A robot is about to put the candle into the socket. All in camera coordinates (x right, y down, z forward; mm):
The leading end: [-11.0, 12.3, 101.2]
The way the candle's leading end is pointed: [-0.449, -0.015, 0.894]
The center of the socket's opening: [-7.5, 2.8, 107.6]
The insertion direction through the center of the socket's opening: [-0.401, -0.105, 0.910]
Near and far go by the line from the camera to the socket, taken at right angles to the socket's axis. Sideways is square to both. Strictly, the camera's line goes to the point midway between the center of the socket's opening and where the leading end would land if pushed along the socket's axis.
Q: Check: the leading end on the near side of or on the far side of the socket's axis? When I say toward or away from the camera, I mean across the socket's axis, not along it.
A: Near side

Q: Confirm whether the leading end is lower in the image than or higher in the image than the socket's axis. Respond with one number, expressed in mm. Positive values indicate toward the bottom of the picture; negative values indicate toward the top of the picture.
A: 10.6

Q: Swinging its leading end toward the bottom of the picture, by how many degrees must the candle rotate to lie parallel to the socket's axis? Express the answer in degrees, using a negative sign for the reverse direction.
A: -6

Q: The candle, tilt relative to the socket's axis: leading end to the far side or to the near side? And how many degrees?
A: 0 degrees
